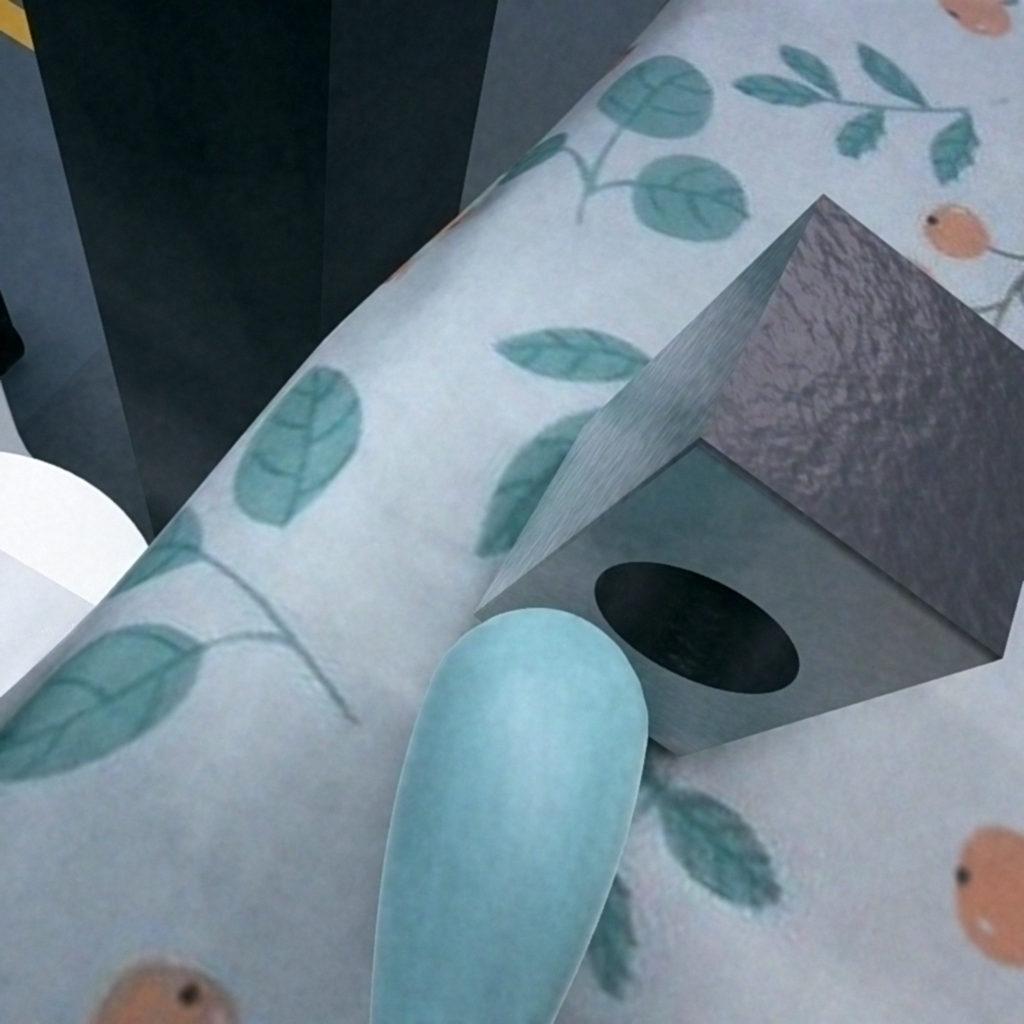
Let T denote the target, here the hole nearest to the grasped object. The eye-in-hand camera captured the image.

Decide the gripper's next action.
Swing the grasped object's back end 11° to the left and 4° toward the viewer, pivoting on its leading end. Move the grasped object 18.1 mm to the right and 2.5 mm away from the viewer. Then push it straight in.
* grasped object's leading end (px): (563, 618)
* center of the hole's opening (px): (693, 630)
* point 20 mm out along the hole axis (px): (642, 742)
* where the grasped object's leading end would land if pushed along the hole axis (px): (589, 570)
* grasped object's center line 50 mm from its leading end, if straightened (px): (394, 937)
